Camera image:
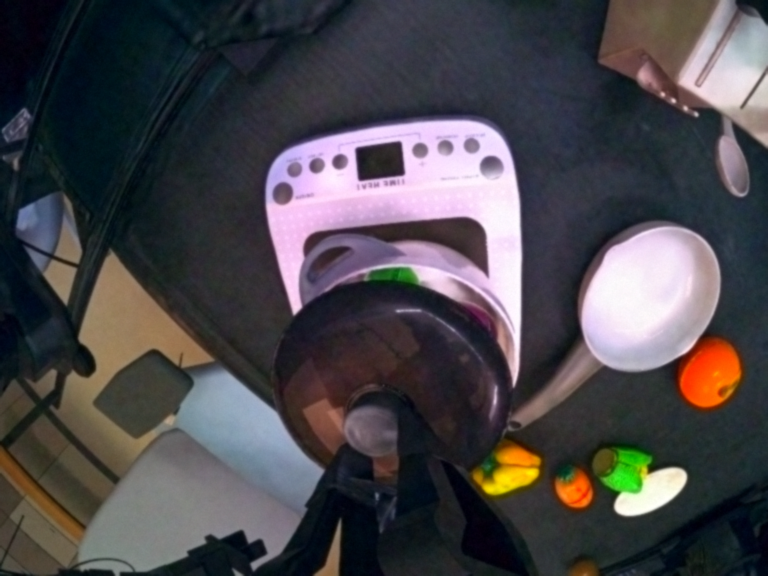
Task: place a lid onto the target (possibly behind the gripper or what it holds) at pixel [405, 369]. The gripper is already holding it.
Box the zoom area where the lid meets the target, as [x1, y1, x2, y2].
[190, 90, 660, 560]
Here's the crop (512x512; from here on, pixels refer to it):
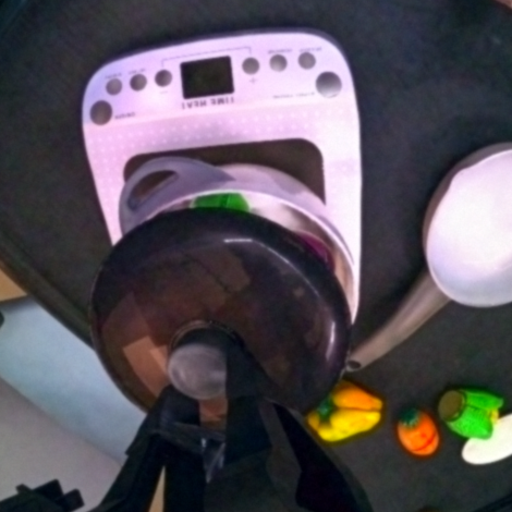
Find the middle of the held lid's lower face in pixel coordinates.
(214, 338)
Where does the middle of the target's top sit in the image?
(234, 304)
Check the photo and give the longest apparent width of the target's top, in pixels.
243
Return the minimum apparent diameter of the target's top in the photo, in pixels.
193
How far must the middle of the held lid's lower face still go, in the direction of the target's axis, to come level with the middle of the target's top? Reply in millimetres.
24 mm
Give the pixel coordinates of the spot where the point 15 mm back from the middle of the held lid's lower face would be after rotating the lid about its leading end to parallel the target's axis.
(208, 363)
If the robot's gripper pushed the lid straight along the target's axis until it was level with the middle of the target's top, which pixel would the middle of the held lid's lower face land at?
(222, 304)
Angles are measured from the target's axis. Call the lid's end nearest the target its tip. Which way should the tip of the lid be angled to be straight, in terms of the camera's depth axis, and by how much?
Toward the camera, 11°
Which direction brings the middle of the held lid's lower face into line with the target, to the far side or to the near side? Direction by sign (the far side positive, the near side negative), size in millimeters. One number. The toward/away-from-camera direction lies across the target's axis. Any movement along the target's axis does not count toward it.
-1
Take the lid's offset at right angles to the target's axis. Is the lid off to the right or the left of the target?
It's off to the left.
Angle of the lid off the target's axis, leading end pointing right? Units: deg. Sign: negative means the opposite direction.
3
